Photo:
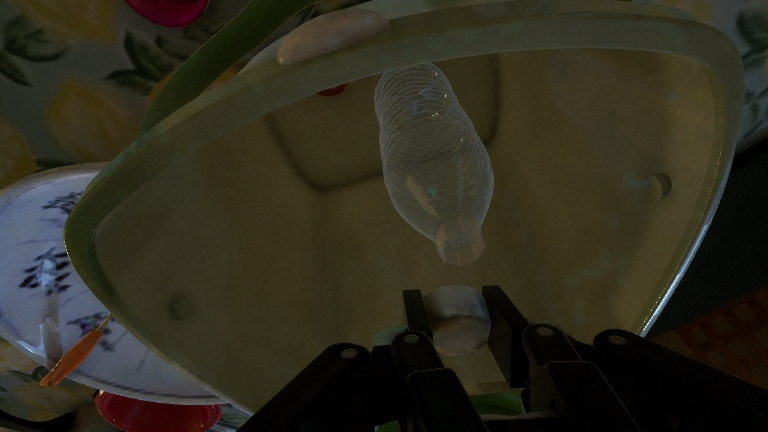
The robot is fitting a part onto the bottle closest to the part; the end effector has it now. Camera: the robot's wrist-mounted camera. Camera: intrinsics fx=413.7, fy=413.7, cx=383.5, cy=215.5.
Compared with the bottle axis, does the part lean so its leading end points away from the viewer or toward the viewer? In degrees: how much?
1° toward
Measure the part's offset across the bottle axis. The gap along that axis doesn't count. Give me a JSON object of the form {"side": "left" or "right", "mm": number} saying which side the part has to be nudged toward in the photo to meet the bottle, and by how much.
{"side": "right", "mm": 11.5}
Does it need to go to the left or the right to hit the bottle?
right
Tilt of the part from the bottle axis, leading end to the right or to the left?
right
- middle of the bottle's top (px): (461, 249)
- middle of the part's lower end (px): (450, 306)
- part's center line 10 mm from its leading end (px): (454, 327)
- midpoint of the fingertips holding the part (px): (450, 309)
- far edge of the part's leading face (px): (457, 326)
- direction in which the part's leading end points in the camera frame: [-0.04, -0.63, 0.78]
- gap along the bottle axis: 34.0 mm
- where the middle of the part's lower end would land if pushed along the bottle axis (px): (436, 250)
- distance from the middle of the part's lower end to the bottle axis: 12.0 mm
